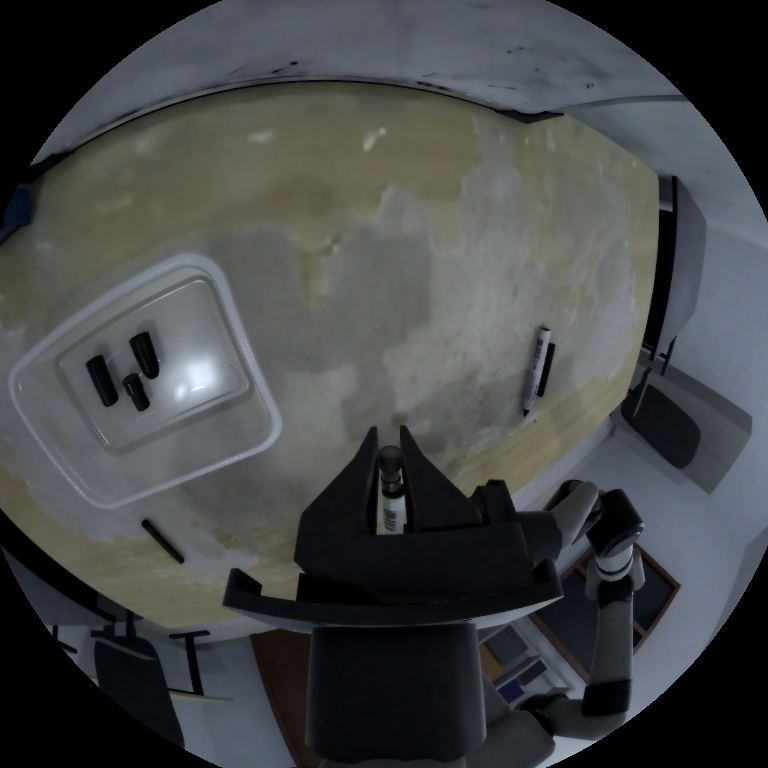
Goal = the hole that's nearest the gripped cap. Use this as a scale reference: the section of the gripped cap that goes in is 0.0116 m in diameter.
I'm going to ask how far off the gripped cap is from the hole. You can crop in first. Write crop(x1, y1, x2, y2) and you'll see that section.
crop(340, 440, 440, 540)
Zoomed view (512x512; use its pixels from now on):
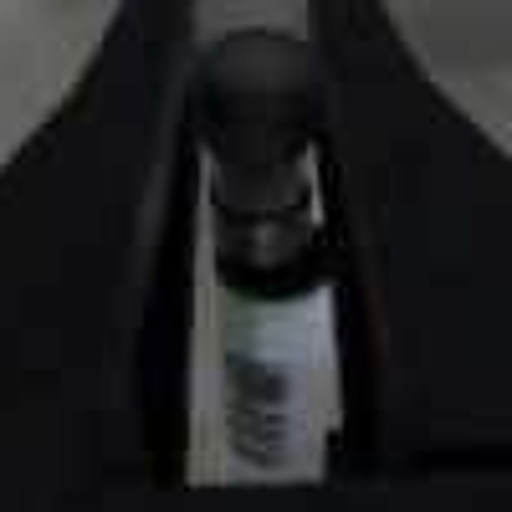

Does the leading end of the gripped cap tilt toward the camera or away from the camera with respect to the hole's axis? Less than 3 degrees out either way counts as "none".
toward

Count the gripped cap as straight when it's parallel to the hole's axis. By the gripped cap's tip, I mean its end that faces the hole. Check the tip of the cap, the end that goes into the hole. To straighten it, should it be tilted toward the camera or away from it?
Away from it

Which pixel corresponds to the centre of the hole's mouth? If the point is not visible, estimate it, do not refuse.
x=274, y=254

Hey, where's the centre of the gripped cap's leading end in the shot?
x=261, y=231

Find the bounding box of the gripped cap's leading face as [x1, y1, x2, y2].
[210, 199, 312, 265]

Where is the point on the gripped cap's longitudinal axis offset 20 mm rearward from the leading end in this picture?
x=257, y=92

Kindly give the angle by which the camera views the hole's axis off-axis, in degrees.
39 degrees

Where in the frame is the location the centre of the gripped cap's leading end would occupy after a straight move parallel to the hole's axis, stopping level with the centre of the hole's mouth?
x=261, y=257

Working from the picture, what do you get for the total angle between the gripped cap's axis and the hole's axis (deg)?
9 degrees
